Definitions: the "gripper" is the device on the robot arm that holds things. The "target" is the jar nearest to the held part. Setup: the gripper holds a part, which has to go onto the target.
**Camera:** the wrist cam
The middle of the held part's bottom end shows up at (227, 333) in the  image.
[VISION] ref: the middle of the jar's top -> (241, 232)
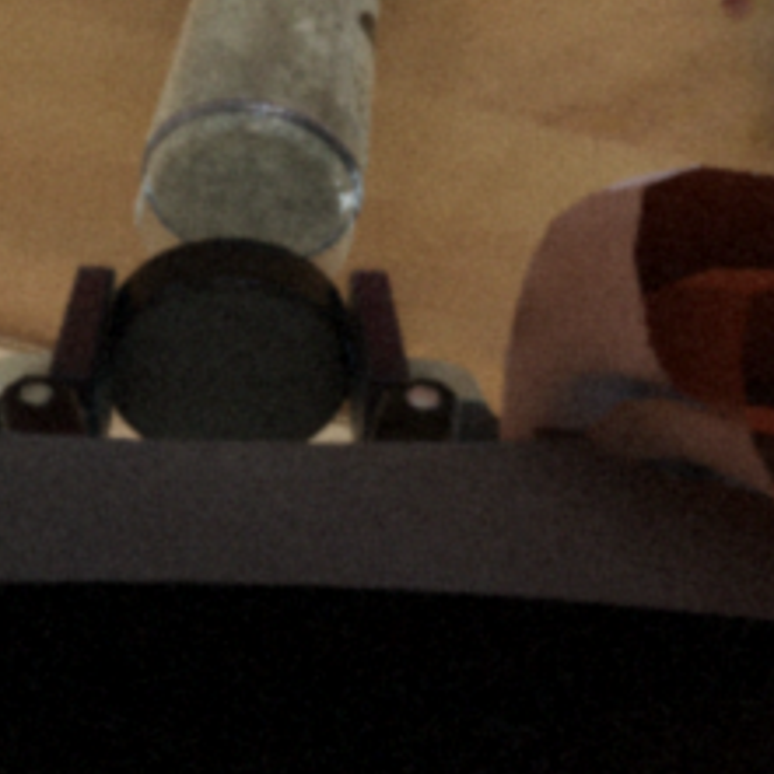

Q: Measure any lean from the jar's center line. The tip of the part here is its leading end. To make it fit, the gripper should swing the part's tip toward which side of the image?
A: Right
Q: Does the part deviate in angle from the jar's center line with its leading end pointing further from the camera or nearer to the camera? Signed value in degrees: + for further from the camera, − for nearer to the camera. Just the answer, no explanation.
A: +13
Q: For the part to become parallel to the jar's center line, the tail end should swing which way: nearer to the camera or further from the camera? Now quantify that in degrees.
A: further, 13°
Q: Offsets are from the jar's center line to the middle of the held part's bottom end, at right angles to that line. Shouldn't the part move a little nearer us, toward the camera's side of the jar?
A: Yes
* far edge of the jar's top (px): (228, 300)
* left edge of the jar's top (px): (134, 210)
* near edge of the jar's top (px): (257, 154)
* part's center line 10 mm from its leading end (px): (228, 370)
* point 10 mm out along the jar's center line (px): (233, 272)
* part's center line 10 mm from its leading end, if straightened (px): (219, 377)
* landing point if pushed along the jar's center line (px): (238, 277)
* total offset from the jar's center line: 13 mm
